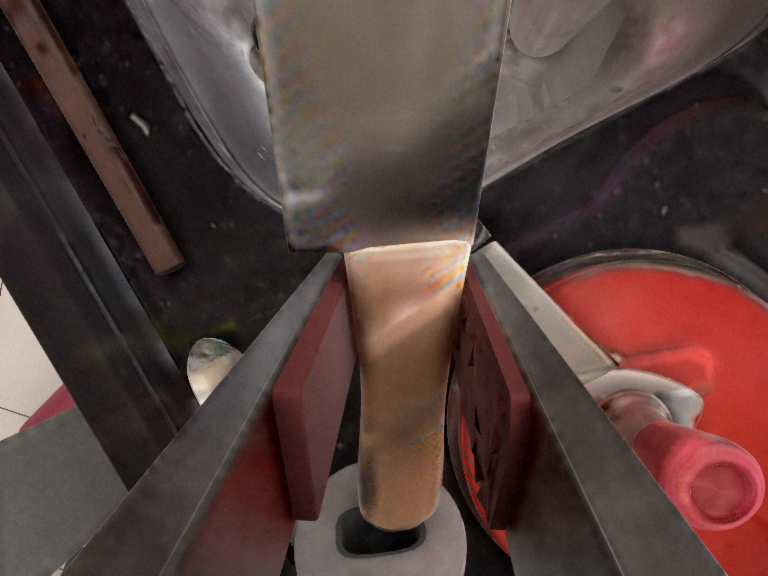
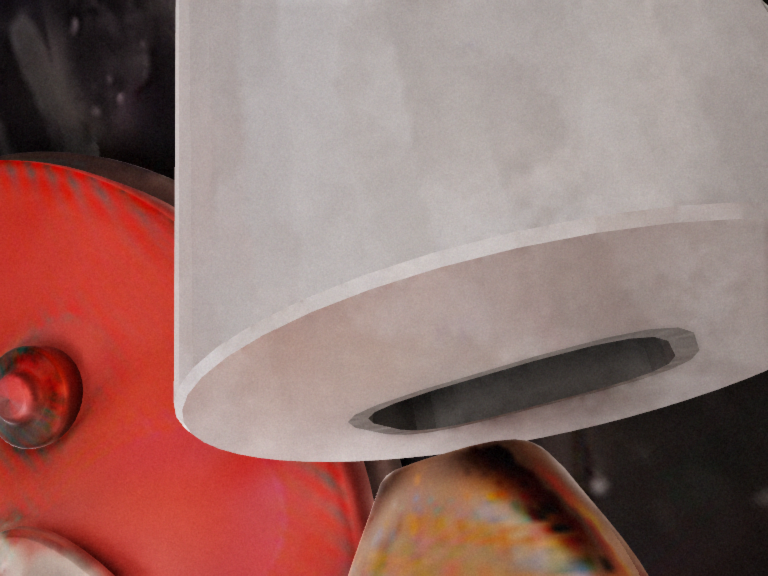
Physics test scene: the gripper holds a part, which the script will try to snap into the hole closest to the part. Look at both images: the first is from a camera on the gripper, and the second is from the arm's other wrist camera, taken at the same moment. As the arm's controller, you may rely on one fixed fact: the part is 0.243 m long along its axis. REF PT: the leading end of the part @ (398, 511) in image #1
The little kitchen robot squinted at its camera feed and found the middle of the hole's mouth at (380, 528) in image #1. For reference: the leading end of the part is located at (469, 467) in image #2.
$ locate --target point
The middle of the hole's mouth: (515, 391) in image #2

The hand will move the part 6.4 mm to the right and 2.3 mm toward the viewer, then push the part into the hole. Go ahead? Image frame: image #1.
Not yet. That move goes the wrong way. Swing the part's tail end 14° away from the viewer, pivoting on its leading end. Move the part 6.4 mm to the left and 2.3 mm toward the viewer. Then push it straight in.
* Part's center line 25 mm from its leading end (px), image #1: (398, 479)
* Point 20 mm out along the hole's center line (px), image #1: (379, 489)
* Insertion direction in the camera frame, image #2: [-0.14, -0.89, 0.42]
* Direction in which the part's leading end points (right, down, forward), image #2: [-0.05, -0.78, 0.62]
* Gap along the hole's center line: 5.6 mm
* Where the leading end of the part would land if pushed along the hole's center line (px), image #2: (458, 410)
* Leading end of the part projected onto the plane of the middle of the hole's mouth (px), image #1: (397, 521)
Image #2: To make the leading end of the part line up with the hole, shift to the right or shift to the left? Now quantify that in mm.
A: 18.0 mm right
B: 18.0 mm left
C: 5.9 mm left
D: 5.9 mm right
D
